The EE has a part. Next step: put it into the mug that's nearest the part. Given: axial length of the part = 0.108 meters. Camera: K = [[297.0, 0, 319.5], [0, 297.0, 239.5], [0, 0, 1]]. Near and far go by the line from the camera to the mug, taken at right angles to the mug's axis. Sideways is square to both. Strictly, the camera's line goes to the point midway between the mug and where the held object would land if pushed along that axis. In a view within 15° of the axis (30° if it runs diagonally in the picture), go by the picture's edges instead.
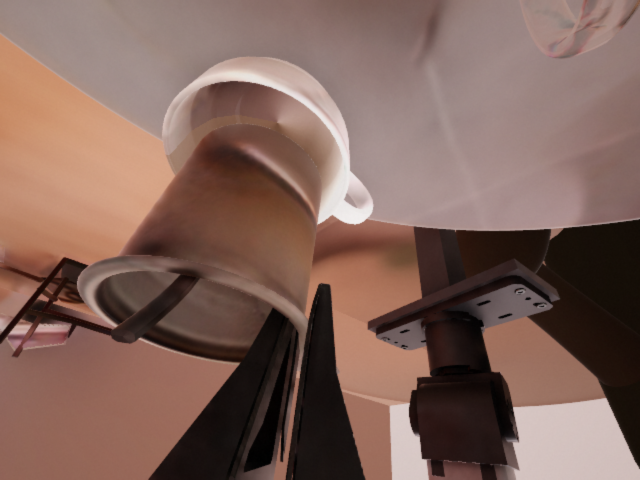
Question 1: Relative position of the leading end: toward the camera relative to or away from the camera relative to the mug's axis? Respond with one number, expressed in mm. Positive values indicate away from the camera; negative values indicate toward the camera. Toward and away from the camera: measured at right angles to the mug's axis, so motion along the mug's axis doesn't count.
3.6

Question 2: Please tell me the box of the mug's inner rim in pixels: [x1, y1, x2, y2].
[167, 81, 344, 231]

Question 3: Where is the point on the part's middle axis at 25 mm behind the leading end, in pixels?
(246,215)

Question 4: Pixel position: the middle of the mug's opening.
(257,173)

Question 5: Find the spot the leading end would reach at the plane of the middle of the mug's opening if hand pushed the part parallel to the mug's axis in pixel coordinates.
(260,179)

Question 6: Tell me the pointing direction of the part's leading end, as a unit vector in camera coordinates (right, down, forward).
[0.11, -0.76, 0.64]

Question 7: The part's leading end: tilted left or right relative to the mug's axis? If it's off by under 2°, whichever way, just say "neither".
neither

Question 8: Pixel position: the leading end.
(258,183)

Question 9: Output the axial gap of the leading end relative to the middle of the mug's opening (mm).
3.6 mm

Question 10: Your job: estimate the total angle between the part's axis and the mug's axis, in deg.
1°
